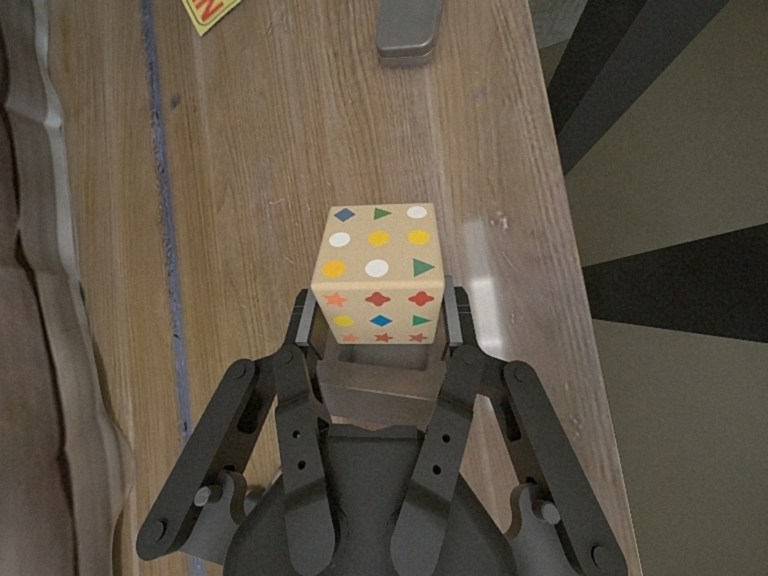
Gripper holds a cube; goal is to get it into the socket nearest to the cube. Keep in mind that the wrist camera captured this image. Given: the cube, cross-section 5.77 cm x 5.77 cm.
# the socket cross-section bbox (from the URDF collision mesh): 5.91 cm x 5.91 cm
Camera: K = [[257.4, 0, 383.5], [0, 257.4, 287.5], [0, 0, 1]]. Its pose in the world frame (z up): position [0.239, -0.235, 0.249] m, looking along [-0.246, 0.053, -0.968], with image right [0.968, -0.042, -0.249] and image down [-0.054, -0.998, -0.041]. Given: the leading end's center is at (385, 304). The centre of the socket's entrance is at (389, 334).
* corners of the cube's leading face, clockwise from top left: (348, 272), (426, 271), (433, 344), (337, 344)
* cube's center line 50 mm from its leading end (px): (380, 249)
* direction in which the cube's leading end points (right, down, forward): [0.07, 0.60, 0.80]
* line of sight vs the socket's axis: 48°
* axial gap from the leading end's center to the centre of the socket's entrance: 29 mm
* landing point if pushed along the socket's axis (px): (389, 336)
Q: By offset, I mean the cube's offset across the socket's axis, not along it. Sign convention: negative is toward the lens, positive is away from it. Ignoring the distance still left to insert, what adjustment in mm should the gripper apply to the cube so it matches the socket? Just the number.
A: 3
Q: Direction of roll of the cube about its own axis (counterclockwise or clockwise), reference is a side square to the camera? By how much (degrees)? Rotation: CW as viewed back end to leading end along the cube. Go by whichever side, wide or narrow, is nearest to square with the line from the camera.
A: clockwise, 7°
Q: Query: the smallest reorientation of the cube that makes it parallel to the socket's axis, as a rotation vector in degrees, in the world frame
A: [-20, -1, 5]
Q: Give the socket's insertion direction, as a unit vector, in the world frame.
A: [-0.09, -0.82, -0.57]
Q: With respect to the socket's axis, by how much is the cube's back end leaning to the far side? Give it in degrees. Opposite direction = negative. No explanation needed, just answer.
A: -21
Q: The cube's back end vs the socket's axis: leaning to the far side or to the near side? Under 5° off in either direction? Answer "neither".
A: near side
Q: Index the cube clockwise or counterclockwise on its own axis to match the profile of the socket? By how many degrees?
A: clockwise, 10°
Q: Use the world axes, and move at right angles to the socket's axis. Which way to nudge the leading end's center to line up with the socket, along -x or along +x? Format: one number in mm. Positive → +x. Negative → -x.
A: -1
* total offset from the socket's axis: 3 mm
